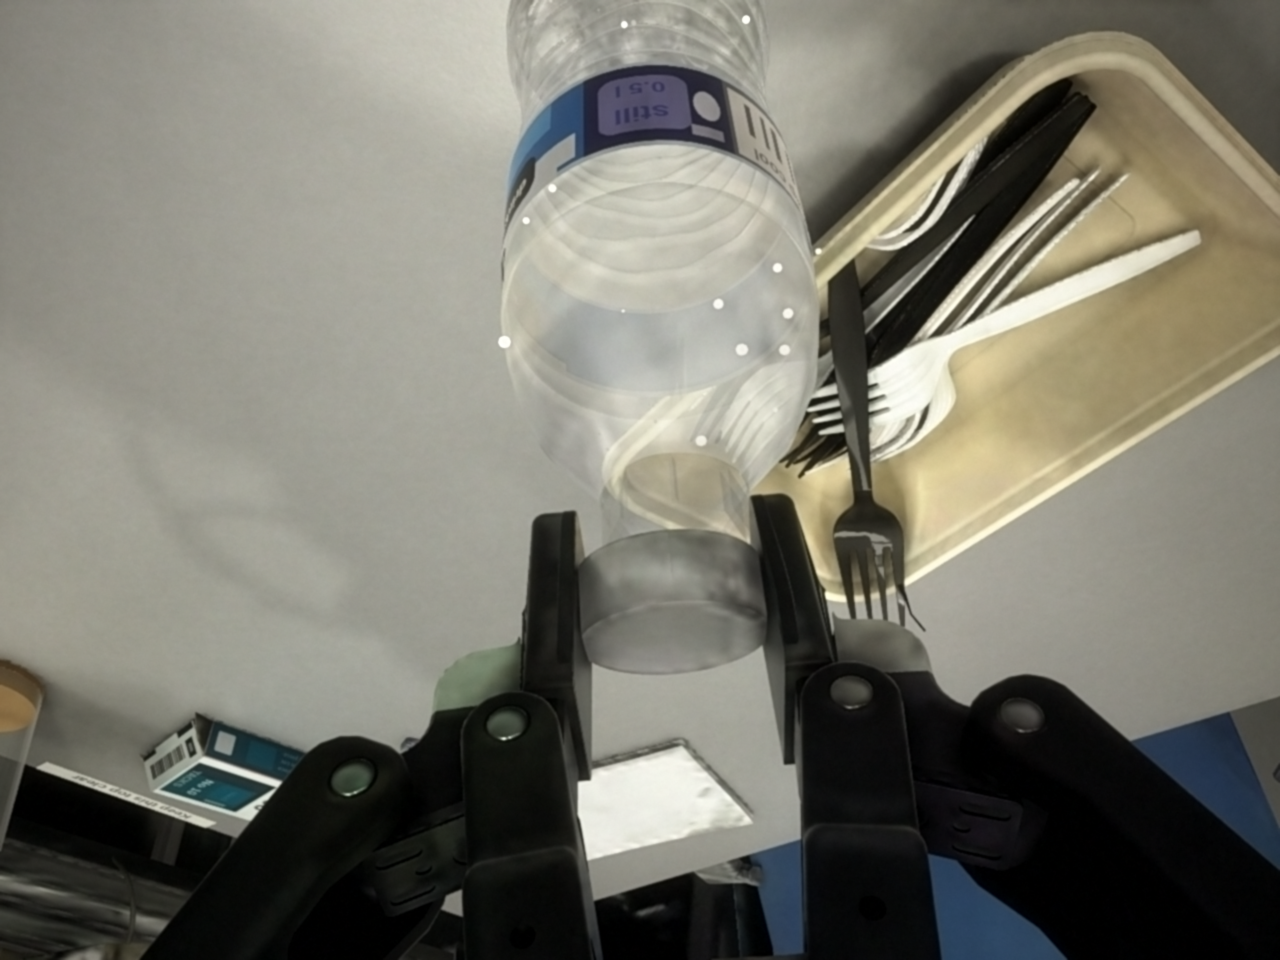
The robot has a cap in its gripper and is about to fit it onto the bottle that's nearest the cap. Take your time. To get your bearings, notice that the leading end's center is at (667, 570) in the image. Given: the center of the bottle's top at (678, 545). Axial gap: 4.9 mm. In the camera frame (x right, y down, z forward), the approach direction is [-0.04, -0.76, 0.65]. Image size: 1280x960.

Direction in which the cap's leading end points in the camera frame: [-0.07, -0.86, 0.51]
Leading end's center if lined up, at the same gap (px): (680, 570)
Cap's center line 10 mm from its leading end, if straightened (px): (671, 625)
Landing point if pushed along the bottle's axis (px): (666, 545)
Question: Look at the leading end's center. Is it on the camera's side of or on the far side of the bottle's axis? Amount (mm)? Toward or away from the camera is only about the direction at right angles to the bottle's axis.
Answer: 0 mm
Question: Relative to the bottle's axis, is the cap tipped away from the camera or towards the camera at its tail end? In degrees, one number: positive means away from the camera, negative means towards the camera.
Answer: 10
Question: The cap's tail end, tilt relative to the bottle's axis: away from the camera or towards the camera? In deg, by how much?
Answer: 10° away
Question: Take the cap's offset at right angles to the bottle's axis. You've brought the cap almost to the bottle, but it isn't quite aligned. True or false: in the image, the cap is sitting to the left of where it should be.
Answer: True
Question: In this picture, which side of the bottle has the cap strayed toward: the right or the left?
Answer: It has strayed toward the left.
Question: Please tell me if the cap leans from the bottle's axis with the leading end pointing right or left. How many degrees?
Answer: 1° left
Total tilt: 10°
